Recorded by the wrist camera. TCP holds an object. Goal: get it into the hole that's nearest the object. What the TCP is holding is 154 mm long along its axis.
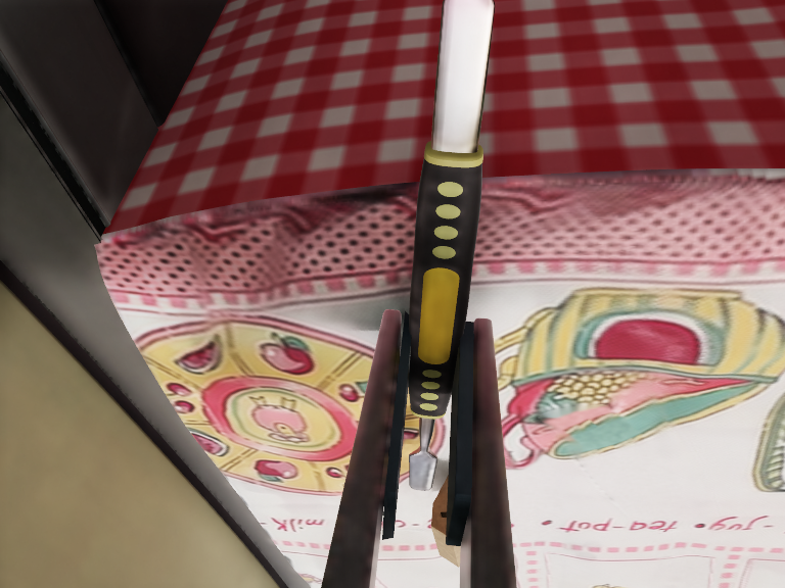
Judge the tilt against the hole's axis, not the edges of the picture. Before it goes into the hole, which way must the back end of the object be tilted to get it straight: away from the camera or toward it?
The back end must be tilted 3.3° away from the camera.
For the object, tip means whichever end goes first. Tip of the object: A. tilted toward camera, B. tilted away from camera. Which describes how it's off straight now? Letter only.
B
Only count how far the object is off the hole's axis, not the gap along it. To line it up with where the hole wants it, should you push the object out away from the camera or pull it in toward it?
Pull in
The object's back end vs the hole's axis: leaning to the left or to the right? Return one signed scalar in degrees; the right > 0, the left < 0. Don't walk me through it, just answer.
10.4
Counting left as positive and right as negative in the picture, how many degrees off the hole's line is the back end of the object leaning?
-10.4°
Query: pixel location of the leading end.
(420, 490)
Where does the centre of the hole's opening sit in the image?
(452, 515)
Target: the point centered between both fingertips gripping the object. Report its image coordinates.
(434, 346)
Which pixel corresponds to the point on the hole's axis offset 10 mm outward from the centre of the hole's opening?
(449, 500)
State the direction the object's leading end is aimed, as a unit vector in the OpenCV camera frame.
[-0.02, 0.68, 0.73]
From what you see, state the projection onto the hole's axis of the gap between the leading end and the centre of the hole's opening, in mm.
11.6 mm
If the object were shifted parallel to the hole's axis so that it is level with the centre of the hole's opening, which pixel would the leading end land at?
(425, 507)
